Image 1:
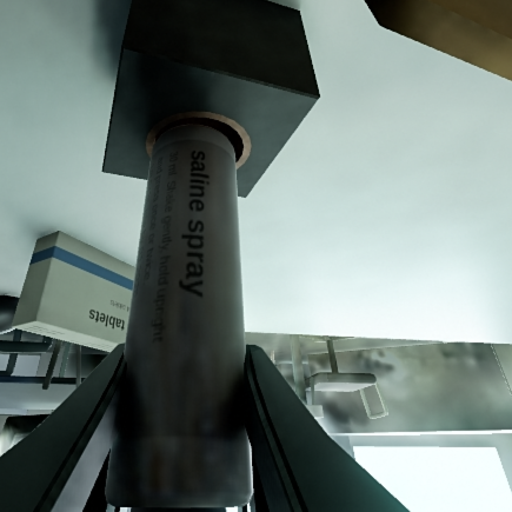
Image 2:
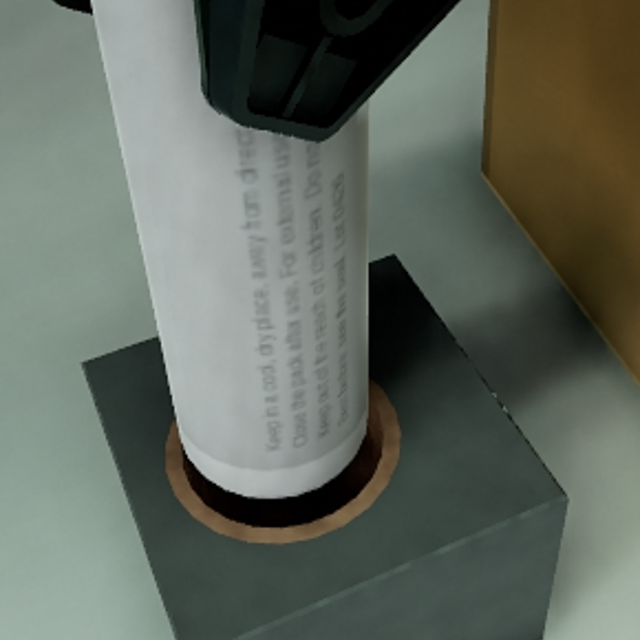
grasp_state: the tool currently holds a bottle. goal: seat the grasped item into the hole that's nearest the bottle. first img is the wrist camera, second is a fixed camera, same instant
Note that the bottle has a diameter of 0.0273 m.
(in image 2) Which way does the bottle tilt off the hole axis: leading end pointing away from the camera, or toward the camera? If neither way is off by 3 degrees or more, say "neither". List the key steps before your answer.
If it were straight, the bottle would be seen about 38° from end-on
It's seen about 40° from end-on
Its tail end leans 40 - 38 = 2° away from the camera, so its leading end points toward the camera
So: neither

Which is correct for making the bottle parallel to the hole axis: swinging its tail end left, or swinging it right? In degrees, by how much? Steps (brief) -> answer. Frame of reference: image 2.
Leading end at [275, 429]
30 mm back along its center line: [260, 277]
If it were straight, that would be at [247, 285]
The difference has a component of 13.6 px right
At about 7.95 px/mm, that's 13.6 / 7.95 = 1.7 mm
Its tail end leans asin(1.7 / 30) = 3° that way, so its leading end points left
So: 3 degrees left
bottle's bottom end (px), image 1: [193, 151]
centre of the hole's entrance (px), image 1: [198, 148]
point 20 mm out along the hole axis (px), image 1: [197, 199]
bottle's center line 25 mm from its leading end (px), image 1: [191, 214]
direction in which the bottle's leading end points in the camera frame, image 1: [0.00, -0.77, 0.64]
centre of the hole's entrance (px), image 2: [282, 440]
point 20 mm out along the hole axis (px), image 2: [266, 350]
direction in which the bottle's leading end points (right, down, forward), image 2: [0.00, 0.71, 0.71]
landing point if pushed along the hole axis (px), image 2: [276, 434]
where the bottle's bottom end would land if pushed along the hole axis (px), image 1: [193, 148]
